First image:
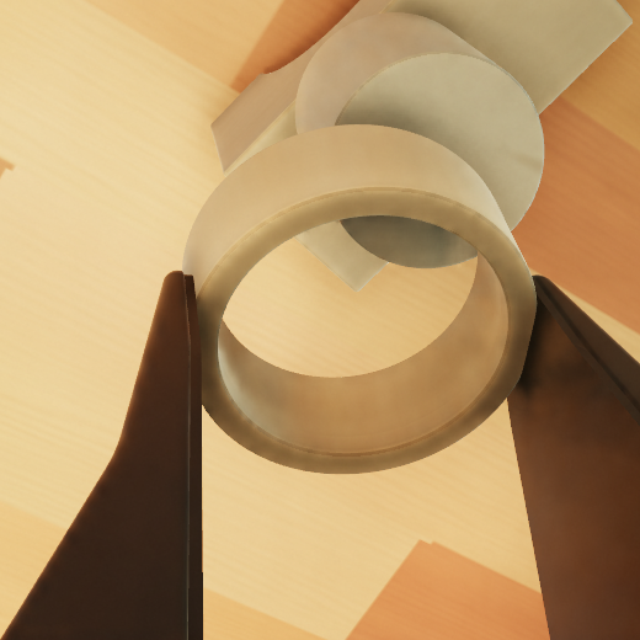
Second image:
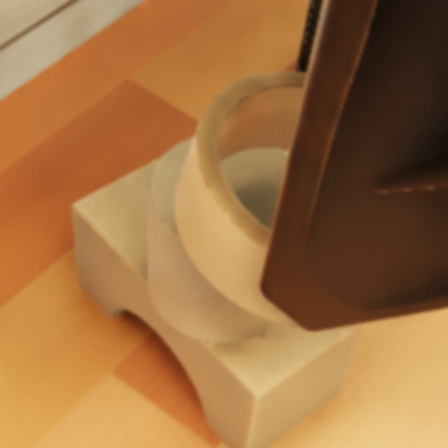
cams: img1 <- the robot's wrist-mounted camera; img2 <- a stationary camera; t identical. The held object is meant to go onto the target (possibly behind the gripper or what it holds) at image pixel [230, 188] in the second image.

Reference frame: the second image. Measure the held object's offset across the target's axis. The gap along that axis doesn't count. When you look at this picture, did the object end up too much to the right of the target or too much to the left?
right
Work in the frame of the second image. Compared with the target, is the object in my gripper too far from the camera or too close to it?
It's too close to the camera.
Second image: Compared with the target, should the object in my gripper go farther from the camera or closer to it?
It should go farther from the camera.
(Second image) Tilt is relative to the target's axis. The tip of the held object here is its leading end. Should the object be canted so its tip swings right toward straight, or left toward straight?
Right
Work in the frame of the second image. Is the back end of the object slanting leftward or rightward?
It slants rightward.
